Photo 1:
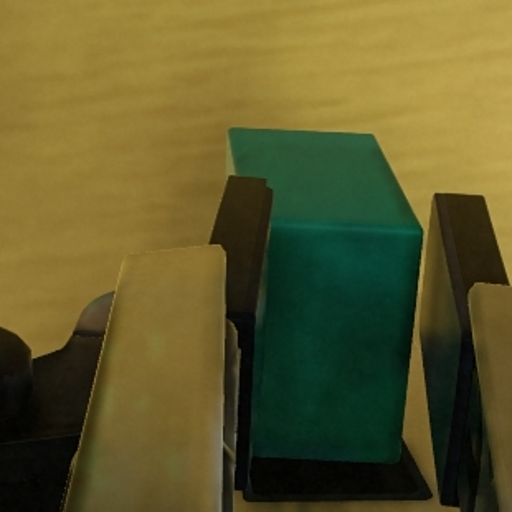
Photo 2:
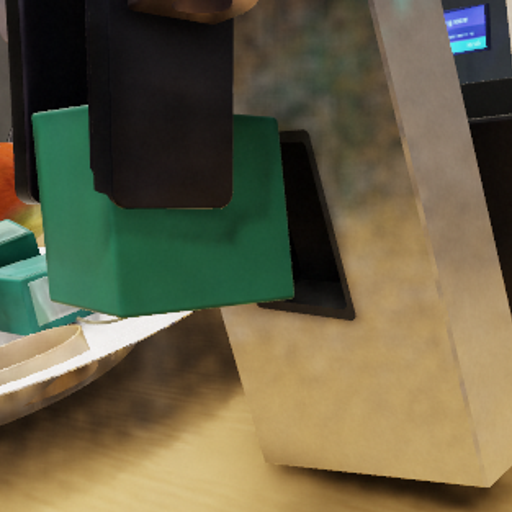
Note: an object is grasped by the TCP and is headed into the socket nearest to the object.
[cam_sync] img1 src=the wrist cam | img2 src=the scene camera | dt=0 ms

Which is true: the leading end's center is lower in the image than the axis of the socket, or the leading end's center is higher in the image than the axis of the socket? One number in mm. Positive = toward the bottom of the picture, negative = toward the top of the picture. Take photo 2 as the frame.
-5.3

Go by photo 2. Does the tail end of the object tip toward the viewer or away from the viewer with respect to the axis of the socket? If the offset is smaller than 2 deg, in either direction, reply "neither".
neither

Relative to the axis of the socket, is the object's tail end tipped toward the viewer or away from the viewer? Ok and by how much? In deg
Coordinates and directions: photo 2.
1 deg away

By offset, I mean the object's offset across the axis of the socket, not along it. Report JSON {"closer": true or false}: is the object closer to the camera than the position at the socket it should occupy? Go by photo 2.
{"closer": true}

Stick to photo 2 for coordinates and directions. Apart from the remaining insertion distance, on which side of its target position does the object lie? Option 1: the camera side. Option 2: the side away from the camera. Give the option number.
1

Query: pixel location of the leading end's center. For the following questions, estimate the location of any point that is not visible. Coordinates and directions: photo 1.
(301, 391)

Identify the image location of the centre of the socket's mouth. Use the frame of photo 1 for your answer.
(319, 444)

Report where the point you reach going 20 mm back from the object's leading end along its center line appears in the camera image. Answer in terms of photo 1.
(306, 269)

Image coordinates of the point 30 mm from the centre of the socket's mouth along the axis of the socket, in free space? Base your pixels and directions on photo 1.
(313, 249)

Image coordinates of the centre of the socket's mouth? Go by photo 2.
(280, 225)

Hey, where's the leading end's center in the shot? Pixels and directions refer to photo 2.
(245, 207)

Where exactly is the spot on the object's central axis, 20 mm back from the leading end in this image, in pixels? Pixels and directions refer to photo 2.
(153, 204)

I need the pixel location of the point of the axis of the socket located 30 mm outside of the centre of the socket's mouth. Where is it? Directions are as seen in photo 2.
(163, 267)

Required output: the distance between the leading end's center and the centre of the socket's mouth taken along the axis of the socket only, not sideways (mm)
10.7

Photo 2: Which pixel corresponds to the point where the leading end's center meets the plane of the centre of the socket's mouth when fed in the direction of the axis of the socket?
(284, 194)

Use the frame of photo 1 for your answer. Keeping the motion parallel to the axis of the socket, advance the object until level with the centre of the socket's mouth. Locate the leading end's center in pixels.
(304, 462)

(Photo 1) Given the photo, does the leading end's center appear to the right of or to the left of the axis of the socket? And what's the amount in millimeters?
2.3 mm left

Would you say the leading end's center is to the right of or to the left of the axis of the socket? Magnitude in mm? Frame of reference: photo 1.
2.3 mm left
